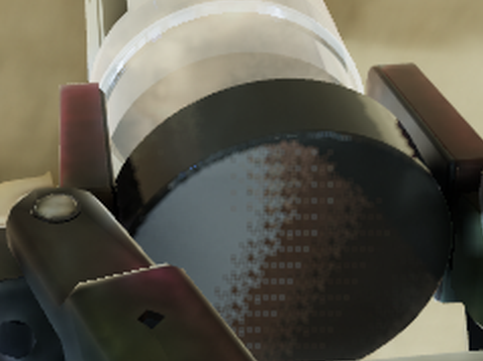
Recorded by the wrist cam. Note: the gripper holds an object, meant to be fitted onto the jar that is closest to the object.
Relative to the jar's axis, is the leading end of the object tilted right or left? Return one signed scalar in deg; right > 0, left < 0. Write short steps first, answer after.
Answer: Leading end at (263, 212)
10 mm back along its center line: (280, 260)
If it were straight, that would be at (274, 257)
The difference has a component of 4.9 px right
At about 7.7 px/mm, that's 4.9 / 7.7 = 0.6 mm
Its rear end leans asin(0.6 / 10) = 3° that way, so its leading end points left
Answer: -3

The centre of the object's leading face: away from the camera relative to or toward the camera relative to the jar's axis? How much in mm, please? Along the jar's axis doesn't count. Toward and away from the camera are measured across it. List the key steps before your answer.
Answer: Leading end at (263, 212), jar at (239, 172)
Gap along the axis ≈ 7.7 mm
Pushed straight on, it lands at (255, 181)
Its miss has a component of 12.0 px away from the camera
Scale that way ≈ 5.63 px/mm
Offset = 12.0 / 5.63 = 2.1 mm
Answer: Away, 2.1 mm

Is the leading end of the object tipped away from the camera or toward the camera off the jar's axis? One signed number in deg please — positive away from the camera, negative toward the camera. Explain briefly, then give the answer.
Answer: If it were straight, the object would be seen about 37° from end-on
It's seen about 42° from end-on
Its rear end leans 42 - 37 = 5° away from the camera, so its leading end points toward the camera
Answer: -5

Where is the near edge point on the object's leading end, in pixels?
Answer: (234, 84)

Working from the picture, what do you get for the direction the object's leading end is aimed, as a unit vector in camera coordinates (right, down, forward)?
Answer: [-0.09, -0.58, 0.81]

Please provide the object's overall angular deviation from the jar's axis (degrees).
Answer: 6°
